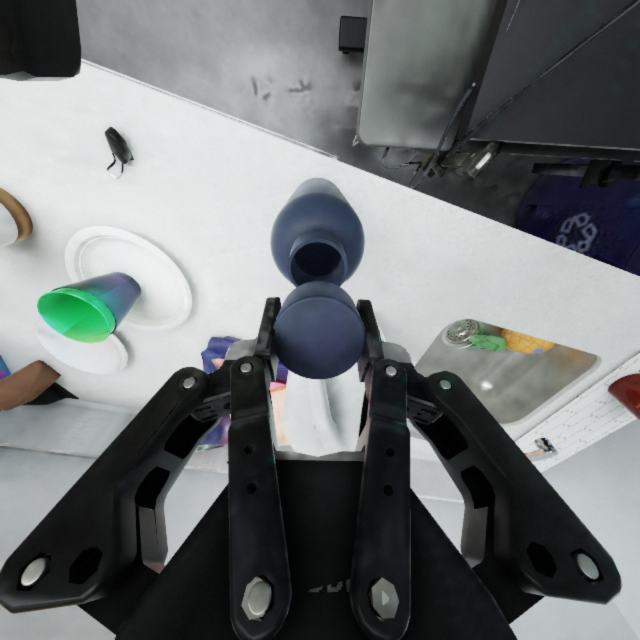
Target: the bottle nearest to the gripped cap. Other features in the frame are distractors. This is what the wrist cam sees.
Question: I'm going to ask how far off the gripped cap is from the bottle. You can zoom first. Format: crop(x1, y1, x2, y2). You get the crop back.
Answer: crop(220, 220, 420, 420)
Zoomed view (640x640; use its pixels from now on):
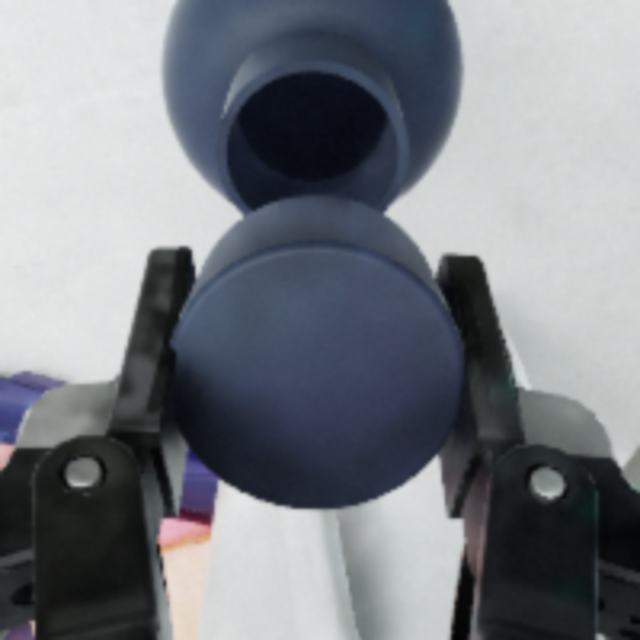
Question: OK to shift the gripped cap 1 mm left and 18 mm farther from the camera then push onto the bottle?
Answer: No. That move goes the wrong way. Tilt the gripped cap's rear end 11.9° farther from the camera, pivoting on its leading end. Move the gripped cap 1 mm left and 18 mm closer to the camera. Then slide it straight on.
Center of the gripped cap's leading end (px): [315, 313]
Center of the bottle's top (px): [312, 158]
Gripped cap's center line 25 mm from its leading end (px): [316, 378]
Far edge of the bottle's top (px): [312, 244]
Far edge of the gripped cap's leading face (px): [316, 419]
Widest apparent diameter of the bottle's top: 195 px
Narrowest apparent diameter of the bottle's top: 183 px
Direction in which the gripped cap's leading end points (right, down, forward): [-0.01, -0.38, 0.92]
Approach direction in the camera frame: [-0.01, -0.56, 0.83]
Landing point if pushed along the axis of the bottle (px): [315, 243]
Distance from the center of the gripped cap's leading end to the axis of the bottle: 18 mm
